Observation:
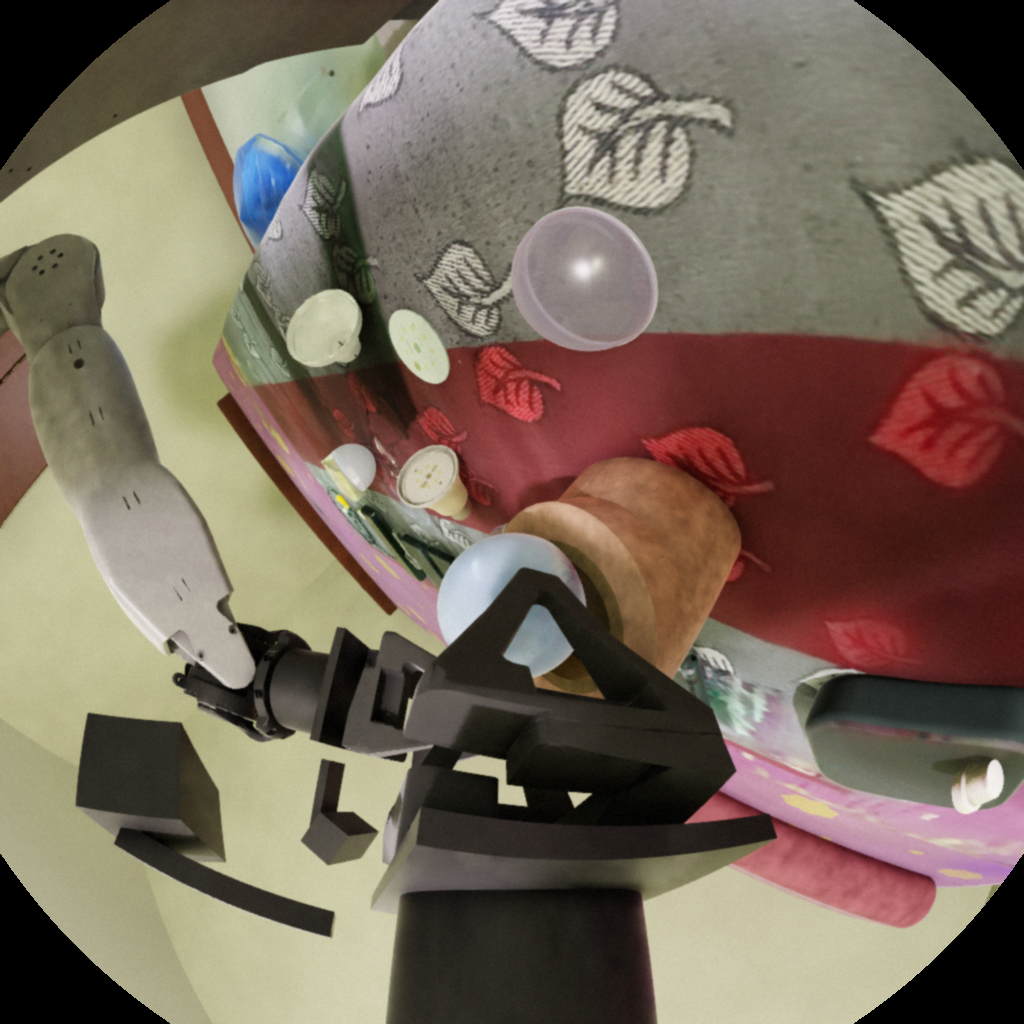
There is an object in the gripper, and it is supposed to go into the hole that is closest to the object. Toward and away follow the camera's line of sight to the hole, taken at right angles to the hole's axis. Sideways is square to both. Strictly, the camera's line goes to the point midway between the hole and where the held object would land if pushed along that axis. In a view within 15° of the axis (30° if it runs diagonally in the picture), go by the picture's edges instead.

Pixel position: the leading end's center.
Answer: [533, 600]

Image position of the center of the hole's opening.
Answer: [558, 619]

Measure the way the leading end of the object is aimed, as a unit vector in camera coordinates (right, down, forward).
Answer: [0.73, -0.08, 0.68]

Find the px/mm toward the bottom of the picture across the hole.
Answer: 2.1

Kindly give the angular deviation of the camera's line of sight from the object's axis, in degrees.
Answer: 47

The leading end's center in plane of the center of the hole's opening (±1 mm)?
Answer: No

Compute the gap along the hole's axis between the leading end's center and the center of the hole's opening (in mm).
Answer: 16.2

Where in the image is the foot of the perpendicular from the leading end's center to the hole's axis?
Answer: [531, 629]

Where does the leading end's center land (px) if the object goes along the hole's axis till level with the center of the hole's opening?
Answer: [561, 591]

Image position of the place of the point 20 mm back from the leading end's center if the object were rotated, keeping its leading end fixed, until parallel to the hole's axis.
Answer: [495, 612]

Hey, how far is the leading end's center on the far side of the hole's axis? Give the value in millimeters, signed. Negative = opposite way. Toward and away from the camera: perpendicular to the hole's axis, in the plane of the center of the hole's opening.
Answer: -8.6

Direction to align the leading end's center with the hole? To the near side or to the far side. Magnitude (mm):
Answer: 8.6 mm to the far side

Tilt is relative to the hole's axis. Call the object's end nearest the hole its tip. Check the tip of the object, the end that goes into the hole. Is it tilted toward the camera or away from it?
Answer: Away from it
